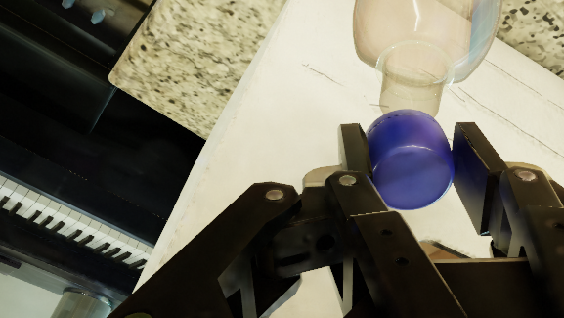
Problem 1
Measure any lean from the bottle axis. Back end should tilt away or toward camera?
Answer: away
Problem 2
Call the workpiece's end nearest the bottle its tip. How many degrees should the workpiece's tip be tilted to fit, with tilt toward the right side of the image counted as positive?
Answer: 13.6°
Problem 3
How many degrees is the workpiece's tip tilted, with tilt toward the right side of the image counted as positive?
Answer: -13.6°
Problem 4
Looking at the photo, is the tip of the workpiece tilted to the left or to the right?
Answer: To the left.
